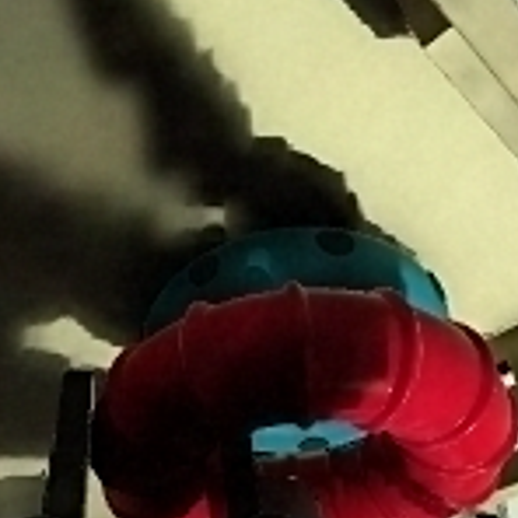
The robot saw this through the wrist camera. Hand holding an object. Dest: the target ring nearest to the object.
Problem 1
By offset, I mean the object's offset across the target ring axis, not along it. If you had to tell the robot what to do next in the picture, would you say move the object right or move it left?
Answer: I'd say move it right.
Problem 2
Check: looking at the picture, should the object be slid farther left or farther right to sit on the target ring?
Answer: Farther right
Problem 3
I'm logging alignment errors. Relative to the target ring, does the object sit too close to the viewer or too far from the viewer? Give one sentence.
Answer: It sits too close to the viewer.
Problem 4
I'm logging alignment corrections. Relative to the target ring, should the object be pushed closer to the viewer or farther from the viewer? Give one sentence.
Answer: It should be pushed farther from the viewer.
